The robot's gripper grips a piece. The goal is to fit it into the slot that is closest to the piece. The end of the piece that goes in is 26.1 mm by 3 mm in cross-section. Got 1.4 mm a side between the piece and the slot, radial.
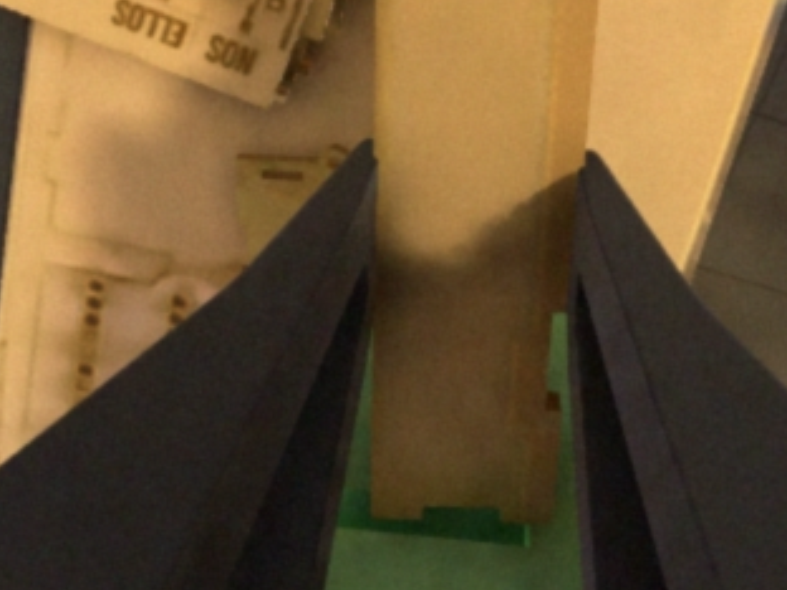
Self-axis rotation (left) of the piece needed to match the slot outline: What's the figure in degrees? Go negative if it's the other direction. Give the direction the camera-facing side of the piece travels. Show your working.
Across its leading end, its midline runs from [370, 507] to [551, 513]
Matched to the slot, that would run from [371, 501] to [551, 519]
So it's rolled about 3° right
Final answer: 3

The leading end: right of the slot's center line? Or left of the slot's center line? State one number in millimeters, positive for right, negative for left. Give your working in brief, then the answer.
Leading end at [461, 510], slot at [429, 515]
Gap along the axis ≈ 1.5 mm
Pushed straight in, it lands at [460, 518]
Its miss has a component of 31.7 px right
Scale that way ≈ 6.95 px/mm
Offset = 31.7 / 6.95 = 4.6 mm
Final answer: 4.6

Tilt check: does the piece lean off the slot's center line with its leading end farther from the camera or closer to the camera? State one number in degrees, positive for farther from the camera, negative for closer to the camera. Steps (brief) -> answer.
Leading end at [461, 510]
50 mm back along its center line: [476, 208]
If it were straight, that would be at [478, 203]
The difference has a component of 4.6 px closer to the camera
At about 4.79 px/mm, that's 4.6 / 4.79 = 1.0 mm
Its tail end leans asin(1.0 / 50) = 1° that way, so its leading end points farther from the camera
Final answer: 1

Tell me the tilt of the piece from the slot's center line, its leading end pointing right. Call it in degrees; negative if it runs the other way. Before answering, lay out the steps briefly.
Leading end at [461, 510]
50 mm back along its center line: [476, 208]
If it were straight, that would be at [478, 203]
The difference has a component of 2.2 px left
At about 7.81 px/mm, that's 2.2 / 7.81 = 0.3 mm
Its tail end leans asin(0.3 / 50) = 0° that way
Final answer: 0
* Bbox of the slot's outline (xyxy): [324, 486, 529, 546]
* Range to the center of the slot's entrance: 14.2 cm
